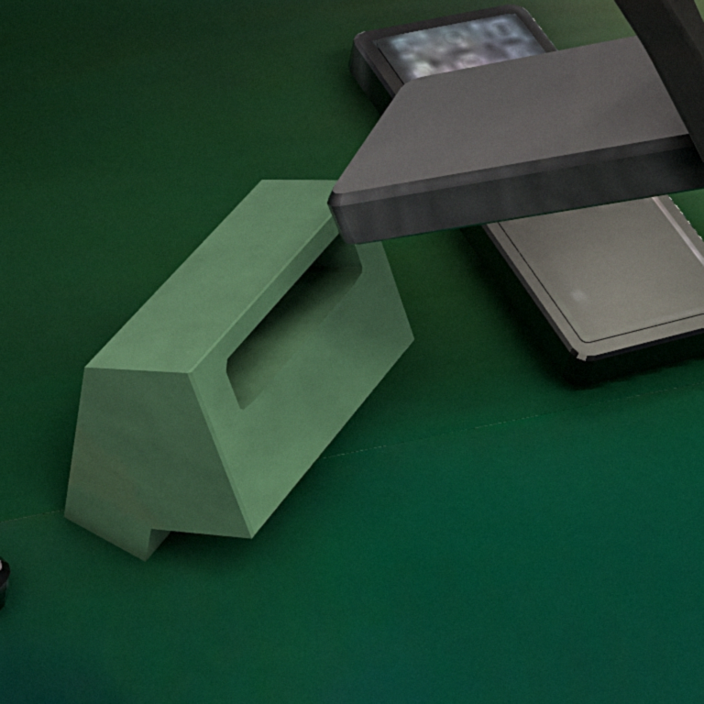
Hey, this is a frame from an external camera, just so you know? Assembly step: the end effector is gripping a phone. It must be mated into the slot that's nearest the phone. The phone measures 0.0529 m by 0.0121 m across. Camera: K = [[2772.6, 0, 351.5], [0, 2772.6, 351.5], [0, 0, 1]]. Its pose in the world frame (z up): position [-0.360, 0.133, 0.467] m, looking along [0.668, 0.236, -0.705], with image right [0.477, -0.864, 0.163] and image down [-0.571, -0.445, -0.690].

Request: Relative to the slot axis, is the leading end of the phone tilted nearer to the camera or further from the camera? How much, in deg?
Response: nearer, 6°
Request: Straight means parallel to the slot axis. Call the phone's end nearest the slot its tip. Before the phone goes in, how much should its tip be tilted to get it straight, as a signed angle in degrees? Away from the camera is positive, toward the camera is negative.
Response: +6°
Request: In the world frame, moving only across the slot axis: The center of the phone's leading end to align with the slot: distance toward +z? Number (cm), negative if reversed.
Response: -2.57
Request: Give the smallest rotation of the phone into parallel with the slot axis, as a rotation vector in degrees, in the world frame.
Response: [5, -5, -9]
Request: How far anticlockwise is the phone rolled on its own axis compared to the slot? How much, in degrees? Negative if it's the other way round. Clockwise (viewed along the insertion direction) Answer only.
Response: -1
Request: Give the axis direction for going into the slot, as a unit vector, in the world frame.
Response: [0.00, 0.87, -0.50]
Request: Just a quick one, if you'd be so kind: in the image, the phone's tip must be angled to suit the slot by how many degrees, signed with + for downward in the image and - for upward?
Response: -9°
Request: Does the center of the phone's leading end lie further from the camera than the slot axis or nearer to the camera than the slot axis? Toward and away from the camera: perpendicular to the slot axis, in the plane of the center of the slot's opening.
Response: nearer
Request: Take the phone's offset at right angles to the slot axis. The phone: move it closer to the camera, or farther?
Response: Farther
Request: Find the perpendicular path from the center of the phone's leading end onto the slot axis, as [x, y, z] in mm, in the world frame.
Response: [-15.2, -14.8, -25.7]
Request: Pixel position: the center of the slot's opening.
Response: (296, 316)
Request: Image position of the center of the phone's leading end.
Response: (371, 161)
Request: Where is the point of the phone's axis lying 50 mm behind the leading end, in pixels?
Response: (590, 122)
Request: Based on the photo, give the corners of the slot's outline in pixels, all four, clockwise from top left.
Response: (347, 223), (364, 272), (242, 414), (222, 363)
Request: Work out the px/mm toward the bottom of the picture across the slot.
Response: 4.7
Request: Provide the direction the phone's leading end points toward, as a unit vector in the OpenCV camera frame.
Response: [-0.87, 0.12, 0.47]
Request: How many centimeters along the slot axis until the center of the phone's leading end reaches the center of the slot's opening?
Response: 2.08 cm
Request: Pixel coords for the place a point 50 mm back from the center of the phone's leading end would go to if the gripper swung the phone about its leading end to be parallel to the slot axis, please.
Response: (581, 162)
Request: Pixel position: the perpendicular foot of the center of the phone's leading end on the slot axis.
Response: (377, 319)
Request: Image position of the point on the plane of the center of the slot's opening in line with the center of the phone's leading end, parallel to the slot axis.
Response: (289, 161)
